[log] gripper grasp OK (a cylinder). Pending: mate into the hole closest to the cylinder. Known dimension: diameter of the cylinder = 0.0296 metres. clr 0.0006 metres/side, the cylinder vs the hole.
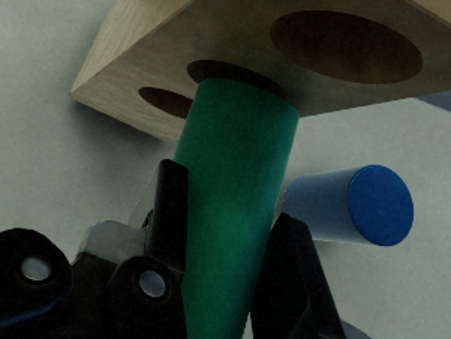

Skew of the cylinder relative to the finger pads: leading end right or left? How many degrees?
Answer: Left, 1 degree
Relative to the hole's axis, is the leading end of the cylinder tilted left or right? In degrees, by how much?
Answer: 0 degrees
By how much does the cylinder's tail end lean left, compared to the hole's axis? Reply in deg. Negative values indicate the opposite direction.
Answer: 0
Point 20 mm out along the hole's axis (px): (215, 154)
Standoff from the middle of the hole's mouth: 3 mm
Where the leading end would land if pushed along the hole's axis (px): (250, 92)
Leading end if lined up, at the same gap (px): (234, 94)
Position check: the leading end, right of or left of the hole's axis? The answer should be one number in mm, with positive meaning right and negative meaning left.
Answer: 4
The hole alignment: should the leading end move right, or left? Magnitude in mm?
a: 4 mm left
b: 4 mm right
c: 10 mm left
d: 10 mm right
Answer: a
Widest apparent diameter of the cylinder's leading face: 106 px
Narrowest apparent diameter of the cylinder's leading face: 32 px
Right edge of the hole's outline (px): (289, 103)
